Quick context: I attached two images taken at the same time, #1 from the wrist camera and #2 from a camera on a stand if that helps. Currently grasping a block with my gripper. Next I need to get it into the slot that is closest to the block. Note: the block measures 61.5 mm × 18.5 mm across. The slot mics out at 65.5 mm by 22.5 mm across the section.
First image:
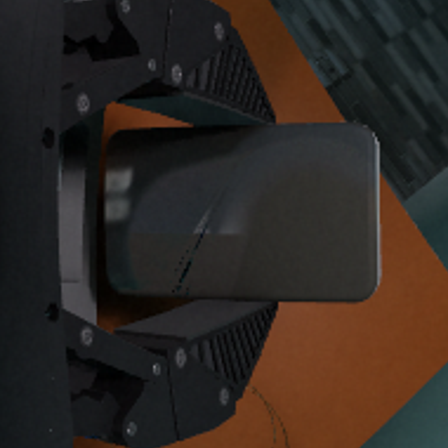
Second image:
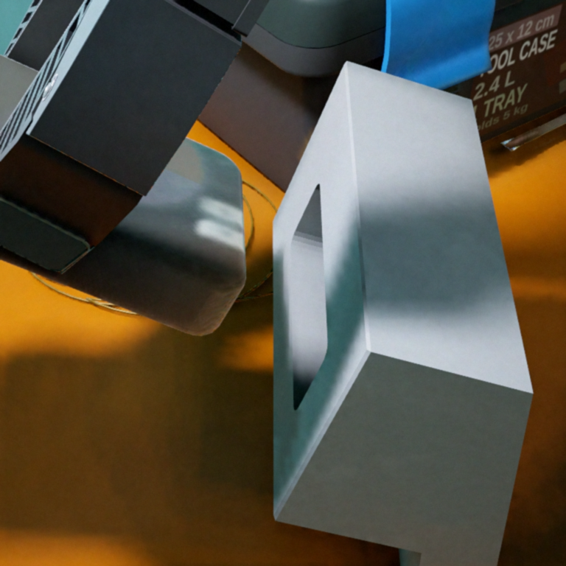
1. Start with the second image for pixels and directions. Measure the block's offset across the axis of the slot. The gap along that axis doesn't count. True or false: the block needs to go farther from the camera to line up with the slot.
False
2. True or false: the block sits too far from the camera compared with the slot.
True
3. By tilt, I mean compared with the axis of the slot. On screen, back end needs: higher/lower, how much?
Lower, 7°
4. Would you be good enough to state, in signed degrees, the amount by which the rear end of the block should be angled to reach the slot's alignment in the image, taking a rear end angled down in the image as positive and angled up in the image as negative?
+7°
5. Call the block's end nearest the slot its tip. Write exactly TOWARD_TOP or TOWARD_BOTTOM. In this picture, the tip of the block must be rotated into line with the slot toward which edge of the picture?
TOWARD_TOP
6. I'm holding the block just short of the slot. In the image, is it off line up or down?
up
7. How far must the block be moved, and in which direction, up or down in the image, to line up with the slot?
5.3 mm down
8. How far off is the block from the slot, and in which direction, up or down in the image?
5.3 mm up
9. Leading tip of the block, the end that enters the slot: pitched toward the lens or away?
Away
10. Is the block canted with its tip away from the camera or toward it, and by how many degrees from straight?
Tip away from the camera, 4°
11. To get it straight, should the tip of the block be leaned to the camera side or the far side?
Lean it 4° to the camera side.
